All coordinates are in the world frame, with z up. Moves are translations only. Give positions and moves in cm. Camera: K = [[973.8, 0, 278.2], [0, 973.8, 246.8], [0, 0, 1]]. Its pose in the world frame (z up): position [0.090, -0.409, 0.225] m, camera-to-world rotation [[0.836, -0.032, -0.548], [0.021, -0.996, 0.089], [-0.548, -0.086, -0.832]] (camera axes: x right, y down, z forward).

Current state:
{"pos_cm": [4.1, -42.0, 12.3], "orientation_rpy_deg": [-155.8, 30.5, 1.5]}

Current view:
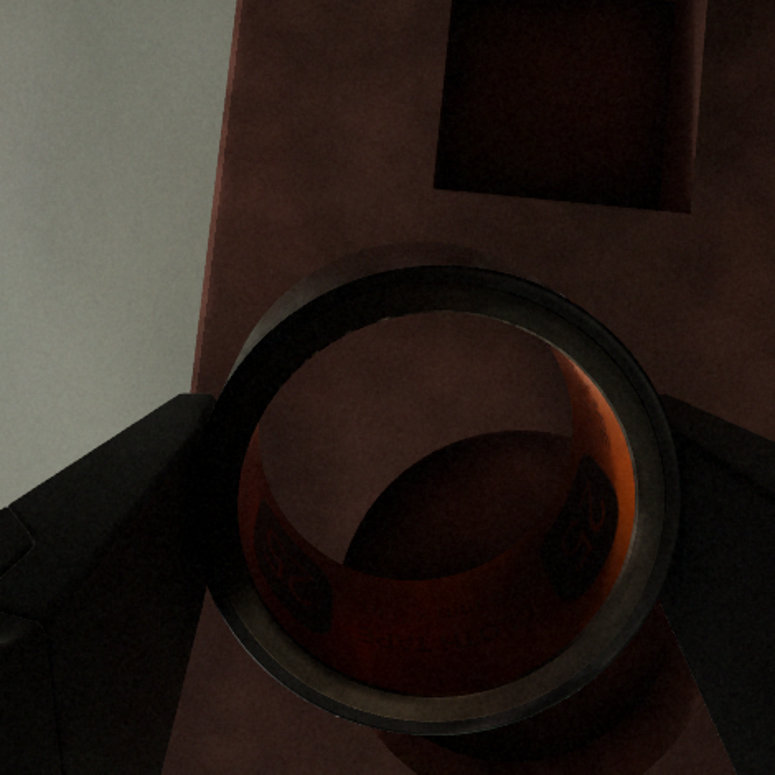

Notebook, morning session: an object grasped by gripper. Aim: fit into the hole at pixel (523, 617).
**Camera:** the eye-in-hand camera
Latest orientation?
[-155.8, 30.5, 1.5]
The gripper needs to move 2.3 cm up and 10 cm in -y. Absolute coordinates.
[4.1, -52.0, 14.6]
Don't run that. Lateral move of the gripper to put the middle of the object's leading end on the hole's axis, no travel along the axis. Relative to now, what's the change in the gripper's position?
[1.4, -2.7, -0.8]
